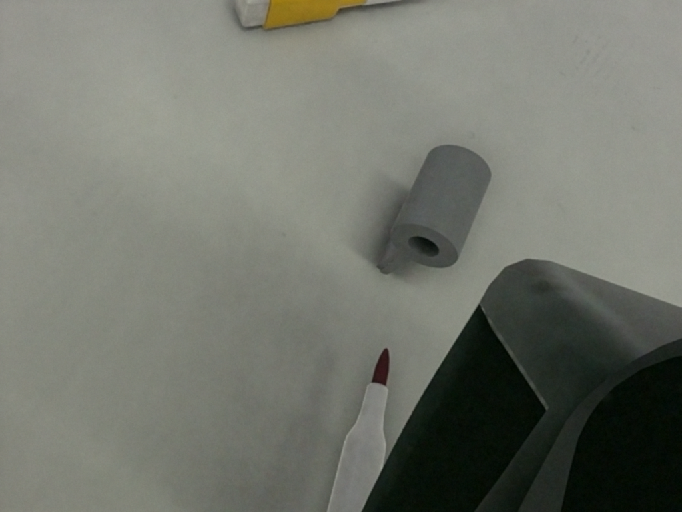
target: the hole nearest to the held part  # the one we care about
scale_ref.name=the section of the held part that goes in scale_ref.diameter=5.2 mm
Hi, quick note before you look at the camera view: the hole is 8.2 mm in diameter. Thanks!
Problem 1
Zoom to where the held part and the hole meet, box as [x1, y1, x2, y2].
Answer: [250, 200, 540, 490]
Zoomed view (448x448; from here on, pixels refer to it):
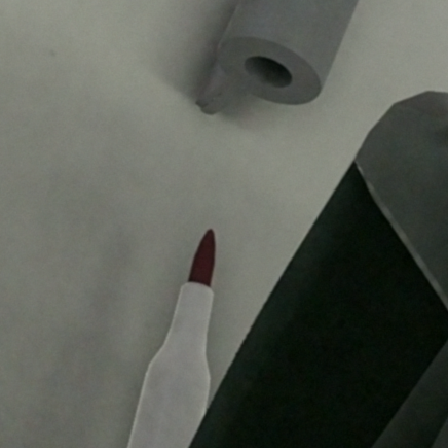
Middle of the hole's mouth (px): (268, 71)
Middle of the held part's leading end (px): (211, 228)
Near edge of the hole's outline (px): (273, 59)
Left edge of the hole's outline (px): (244, 61)
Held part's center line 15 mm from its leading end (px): (189, 328)
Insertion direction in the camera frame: [0.41, -0.79, 0.45]
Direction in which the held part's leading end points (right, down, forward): [0.24, -0.85, 0.46]
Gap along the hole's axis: 2.85 cm
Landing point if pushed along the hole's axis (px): (278, 75)
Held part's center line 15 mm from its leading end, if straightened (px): (170, 321)
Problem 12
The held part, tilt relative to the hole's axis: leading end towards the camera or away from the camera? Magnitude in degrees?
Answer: 0°
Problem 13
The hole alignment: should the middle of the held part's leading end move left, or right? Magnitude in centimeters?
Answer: 0.17 cm left
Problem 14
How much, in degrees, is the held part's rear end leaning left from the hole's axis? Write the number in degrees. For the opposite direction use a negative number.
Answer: -11
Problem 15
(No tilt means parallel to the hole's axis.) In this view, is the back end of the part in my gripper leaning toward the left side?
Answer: No
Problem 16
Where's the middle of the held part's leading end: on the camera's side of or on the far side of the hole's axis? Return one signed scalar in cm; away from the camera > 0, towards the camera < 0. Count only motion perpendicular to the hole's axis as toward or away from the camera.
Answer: -0.03
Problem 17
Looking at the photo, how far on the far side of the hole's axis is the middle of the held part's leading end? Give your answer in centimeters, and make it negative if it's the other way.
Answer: -0.03
